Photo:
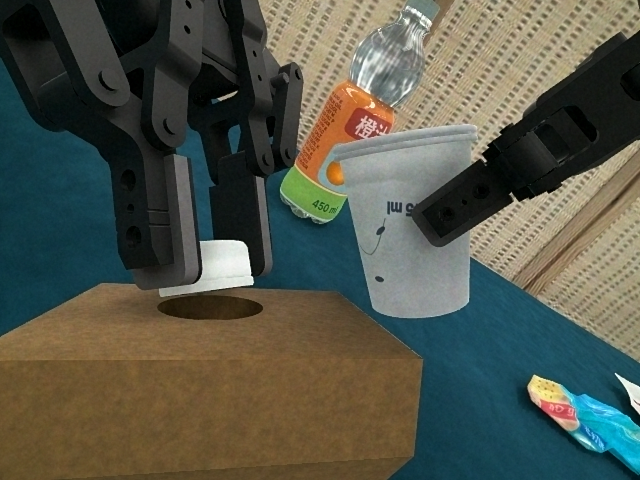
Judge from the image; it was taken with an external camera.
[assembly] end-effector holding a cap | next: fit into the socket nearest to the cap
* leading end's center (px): (208, 292)
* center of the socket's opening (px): (212, 306)
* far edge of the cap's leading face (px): (210, 291)
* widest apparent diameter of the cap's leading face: 95 px
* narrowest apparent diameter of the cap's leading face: 1 px
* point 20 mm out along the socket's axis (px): (215, 249)
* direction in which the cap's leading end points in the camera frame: [0.14, 0.99, -0.09]
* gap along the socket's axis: 5.4 mm
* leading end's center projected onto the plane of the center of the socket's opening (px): (207, 307)
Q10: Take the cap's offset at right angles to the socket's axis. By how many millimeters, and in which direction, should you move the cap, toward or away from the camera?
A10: 2.4 mm away from the camera
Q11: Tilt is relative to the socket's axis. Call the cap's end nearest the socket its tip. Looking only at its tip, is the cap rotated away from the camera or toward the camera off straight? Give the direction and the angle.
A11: Toward the camera, 11°
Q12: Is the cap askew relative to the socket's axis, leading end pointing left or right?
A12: right
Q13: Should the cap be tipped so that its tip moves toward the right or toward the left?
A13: Its tip should move toward the left.
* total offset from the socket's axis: 2.8 mm
